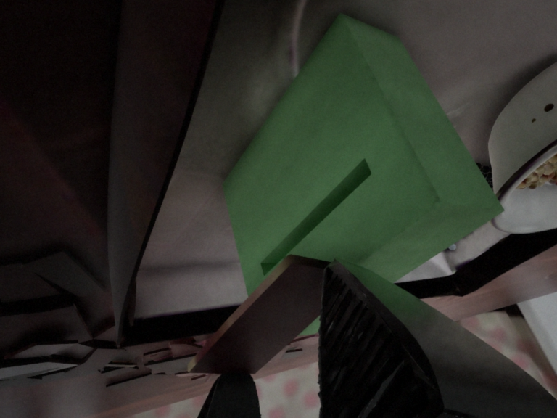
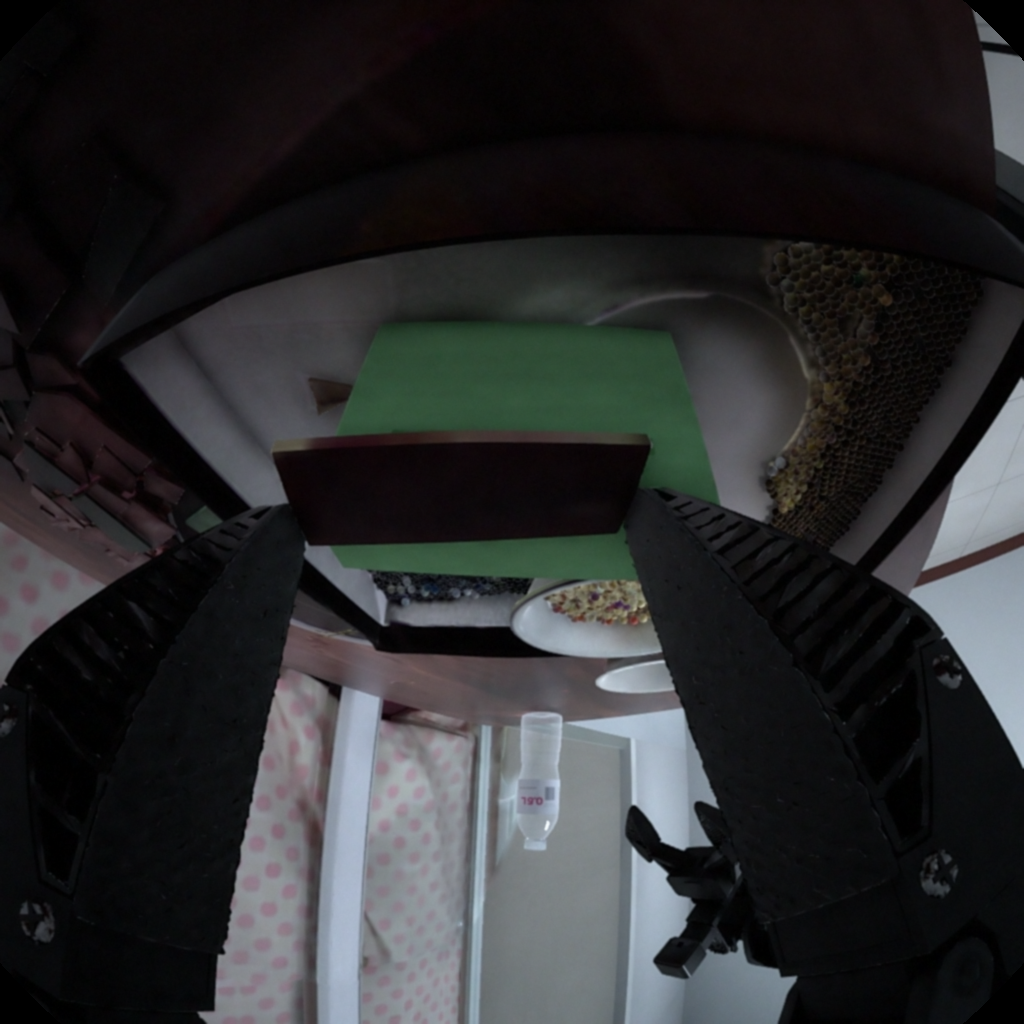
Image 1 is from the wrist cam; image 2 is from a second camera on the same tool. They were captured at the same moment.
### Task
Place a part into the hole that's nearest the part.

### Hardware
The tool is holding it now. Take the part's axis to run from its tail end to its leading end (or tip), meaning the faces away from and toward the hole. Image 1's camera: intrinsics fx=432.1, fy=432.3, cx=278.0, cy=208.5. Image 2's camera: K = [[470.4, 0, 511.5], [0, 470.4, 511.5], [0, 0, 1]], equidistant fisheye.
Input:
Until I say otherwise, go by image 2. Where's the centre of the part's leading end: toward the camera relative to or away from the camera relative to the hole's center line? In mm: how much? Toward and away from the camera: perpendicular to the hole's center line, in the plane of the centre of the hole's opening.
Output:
Toward, 28.8 mm

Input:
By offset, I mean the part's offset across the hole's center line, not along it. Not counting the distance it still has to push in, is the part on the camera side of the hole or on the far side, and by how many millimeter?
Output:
On the camera side, 28.8 mm.

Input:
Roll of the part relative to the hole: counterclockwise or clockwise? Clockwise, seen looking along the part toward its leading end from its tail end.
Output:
Counterclockwise

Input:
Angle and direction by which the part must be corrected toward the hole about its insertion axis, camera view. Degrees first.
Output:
7° clockwise

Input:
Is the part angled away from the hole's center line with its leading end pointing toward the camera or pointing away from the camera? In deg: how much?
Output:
Toward, 7°

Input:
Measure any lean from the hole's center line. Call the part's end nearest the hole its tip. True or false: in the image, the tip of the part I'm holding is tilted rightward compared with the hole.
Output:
False

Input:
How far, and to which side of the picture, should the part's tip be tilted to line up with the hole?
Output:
4° to the right

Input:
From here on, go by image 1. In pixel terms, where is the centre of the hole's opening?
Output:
(307, 225)

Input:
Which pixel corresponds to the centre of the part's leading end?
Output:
(301, 328)

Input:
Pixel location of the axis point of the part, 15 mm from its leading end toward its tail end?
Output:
(258, 324)

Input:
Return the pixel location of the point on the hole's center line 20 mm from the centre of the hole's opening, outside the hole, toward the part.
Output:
(253, 221)

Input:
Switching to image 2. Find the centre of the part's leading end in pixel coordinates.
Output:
(462, 538)

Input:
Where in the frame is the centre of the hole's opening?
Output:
(521, 440)

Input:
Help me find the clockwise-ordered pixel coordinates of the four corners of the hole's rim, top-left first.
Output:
(392, 429), (652, 438), (655, 455), (387, 446)

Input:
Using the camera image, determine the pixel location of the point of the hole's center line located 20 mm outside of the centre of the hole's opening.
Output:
(522, 372)

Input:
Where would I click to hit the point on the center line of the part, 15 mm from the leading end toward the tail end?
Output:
(460, 480)

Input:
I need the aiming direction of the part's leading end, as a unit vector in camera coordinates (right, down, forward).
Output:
[-0.06, 0.66, 0.75]

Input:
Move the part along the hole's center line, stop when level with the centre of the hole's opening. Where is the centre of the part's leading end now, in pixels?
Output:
(464, 554)

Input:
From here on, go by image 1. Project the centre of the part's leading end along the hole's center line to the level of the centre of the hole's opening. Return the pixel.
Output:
(317, 327)
